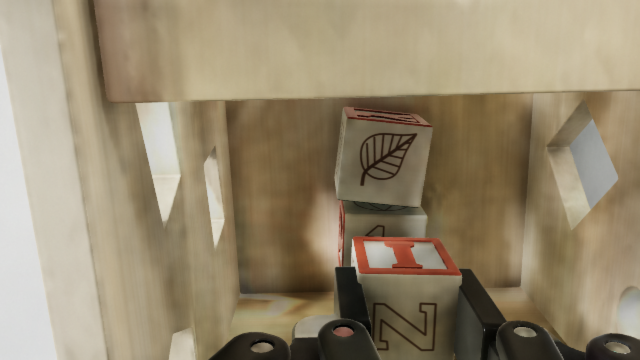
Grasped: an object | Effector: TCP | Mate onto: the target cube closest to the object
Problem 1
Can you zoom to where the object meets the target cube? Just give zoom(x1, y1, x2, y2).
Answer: zoom(270, 160, 460, 350)
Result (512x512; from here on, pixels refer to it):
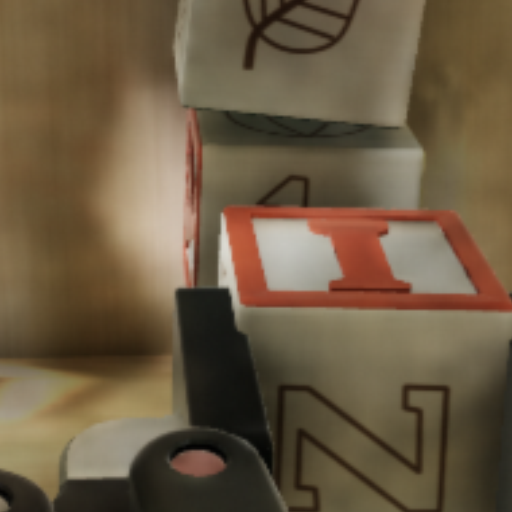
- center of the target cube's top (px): [307, 252]
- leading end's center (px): [332, 320]
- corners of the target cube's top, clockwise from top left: [197, 144], [428, 149], [412, 356], [190, 352]
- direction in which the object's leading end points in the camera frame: [-0.01, -0.25, 0.97]
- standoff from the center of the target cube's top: 14.6 mm
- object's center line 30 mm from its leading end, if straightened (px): [369, 440]
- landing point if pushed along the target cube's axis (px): [318, 274]
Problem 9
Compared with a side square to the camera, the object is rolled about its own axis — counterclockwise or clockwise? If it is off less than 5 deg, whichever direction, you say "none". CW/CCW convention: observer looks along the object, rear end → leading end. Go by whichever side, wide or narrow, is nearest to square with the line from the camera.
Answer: clockwise
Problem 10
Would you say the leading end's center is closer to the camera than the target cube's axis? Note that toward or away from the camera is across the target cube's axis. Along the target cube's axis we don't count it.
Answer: no
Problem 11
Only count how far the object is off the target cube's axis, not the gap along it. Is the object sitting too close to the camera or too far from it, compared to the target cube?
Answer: Too far
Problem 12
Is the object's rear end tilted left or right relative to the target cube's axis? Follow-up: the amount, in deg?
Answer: right, 0.5 deg
